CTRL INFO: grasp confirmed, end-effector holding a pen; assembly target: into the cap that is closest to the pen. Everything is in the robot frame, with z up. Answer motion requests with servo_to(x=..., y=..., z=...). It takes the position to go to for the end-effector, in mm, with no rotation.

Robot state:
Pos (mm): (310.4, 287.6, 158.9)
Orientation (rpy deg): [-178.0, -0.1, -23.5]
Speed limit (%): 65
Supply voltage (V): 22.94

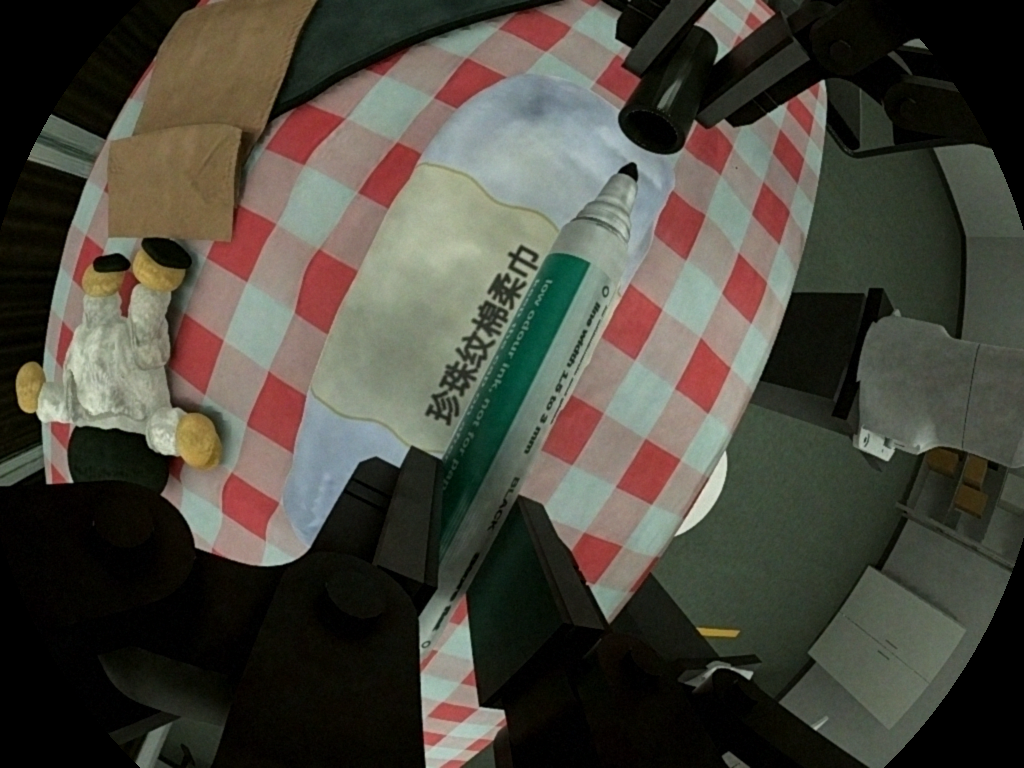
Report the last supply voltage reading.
22.94 V
